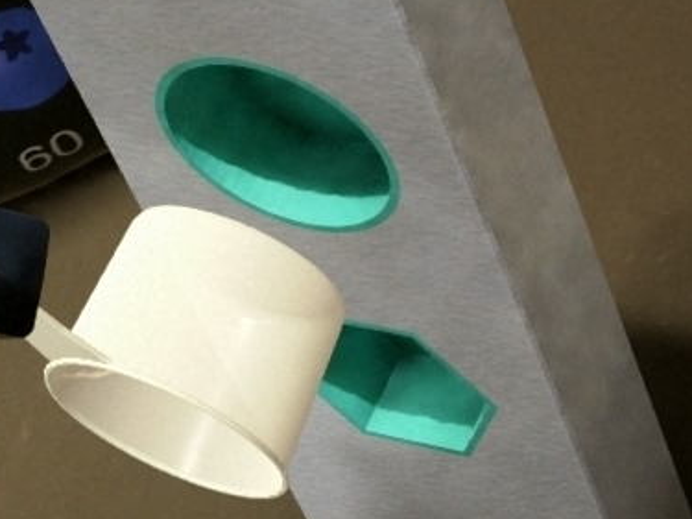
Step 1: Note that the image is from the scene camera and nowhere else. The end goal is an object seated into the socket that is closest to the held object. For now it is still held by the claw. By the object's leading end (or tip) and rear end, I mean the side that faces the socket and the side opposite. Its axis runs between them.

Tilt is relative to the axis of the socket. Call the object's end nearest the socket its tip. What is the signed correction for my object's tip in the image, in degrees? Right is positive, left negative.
3°

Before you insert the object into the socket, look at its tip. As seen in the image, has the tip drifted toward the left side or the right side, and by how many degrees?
The left side, 3 degrees

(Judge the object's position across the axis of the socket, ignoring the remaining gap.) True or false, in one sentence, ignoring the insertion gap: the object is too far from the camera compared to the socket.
True, it is too far from the camera.

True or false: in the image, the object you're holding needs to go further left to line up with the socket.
True

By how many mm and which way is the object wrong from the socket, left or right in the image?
4.6 mm right

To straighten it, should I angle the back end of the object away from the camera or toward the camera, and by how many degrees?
Toward the camera, 8 degrees
